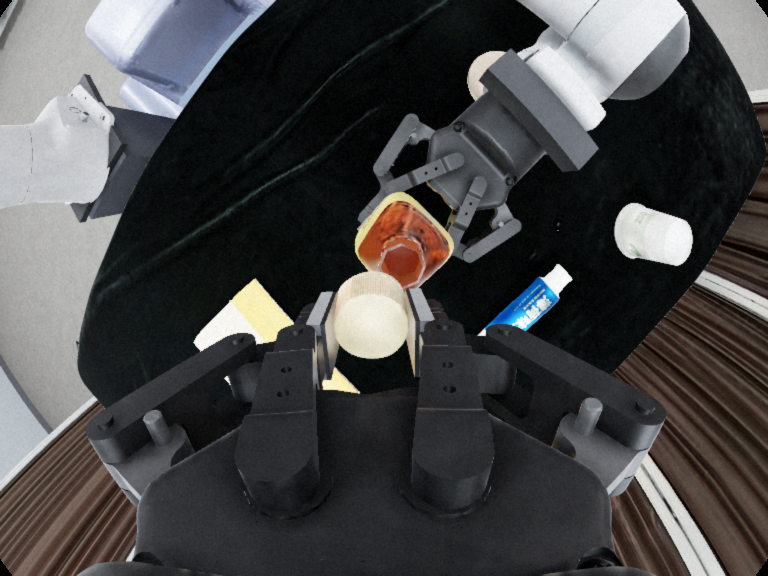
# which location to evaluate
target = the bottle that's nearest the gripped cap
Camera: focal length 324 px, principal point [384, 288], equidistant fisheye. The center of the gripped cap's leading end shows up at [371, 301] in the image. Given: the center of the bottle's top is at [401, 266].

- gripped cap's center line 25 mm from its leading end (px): [370, 328]
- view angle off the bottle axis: 13 degrees
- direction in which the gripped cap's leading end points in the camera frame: [-0.03, -0.38, 0.93]
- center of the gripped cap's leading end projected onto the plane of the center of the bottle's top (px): [375, 286]
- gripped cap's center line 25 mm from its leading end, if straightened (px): [365, 323]
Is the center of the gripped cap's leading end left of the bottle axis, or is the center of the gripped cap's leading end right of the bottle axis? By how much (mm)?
left, 11.9 mm
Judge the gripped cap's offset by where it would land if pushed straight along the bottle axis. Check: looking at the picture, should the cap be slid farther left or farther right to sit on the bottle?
Farther right
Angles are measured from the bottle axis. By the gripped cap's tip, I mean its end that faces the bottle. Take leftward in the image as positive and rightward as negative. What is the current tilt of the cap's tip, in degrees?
6°
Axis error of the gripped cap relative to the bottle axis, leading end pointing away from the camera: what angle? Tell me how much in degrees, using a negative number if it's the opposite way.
-4
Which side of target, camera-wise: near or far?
Far.
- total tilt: 7 degrees
